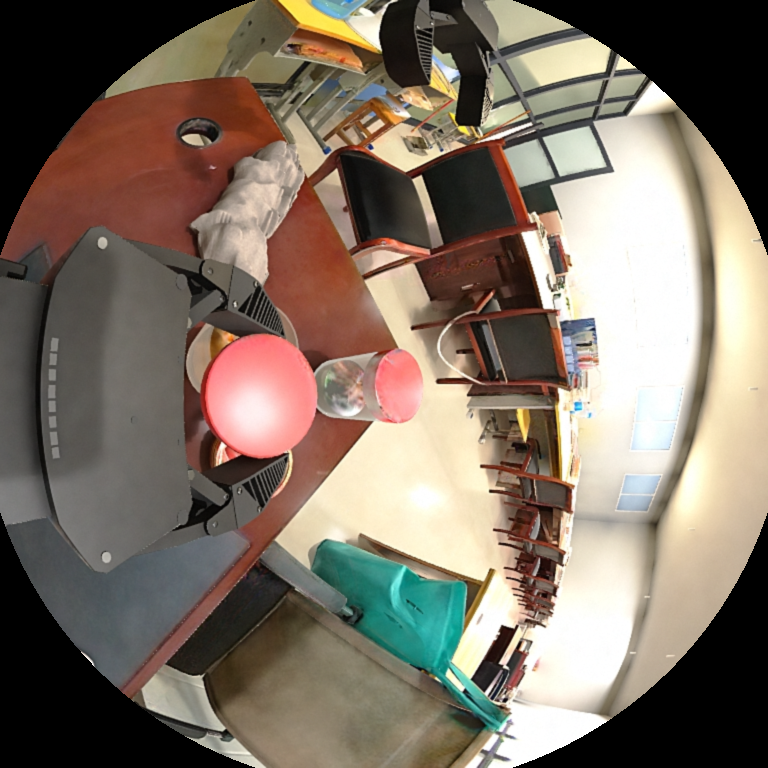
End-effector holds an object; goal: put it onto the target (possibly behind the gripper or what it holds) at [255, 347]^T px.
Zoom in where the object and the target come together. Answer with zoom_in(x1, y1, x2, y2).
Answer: zoom_in(90, 270, 390, 570)
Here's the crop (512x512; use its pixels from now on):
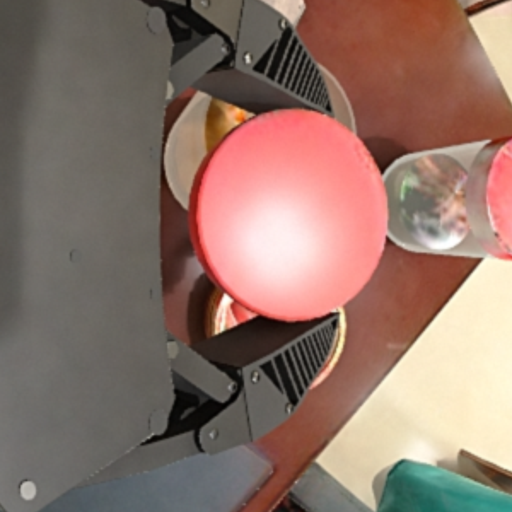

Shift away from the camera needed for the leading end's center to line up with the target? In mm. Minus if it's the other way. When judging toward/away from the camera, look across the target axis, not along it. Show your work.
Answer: Leading end at [284, 214], target at [283, 132]
Gap along the axis ≈ 4.6 mm
Pushed straight on, it lands at [280, 214]
Its miss has a component of 19.5 px closer to the camera
Scale that way ≈ 2.46 px/mm
Offset = 19.5 / 2.46 = 7.9 mm
Answer: 7.9

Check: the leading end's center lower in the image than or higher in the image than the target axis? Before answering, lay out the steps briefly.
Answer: Leading end at [284, 214], target at [283, 132]
Gap along the axis ≈ 4.6 mm
Pushed straight on, it lands at [280, 214]
Its miss has a component of 79.4 px down in the image
Scale that way ≈ 2.7 px/mm
Offset = 79.4 / 2.7 = 29.4 mm
Answer: Lower

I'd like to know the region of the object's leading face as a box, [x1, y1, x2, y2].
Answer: [188, 115, 368, 313]

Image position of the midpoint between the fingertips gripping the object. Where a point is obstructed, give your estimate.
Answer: [318, 214]

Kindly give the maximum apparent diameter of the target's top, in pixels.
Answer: 170 px

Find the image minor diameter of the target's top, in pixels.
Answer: 154 px

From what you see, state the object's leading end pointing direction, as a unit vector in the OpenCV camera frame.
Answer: [-0.72, 0.03, 0.69]

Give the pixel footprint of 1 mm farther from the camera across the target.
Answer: 2.4

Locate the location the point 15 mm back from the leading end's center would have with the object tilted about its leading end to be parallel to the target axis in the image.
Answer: [299, 214]
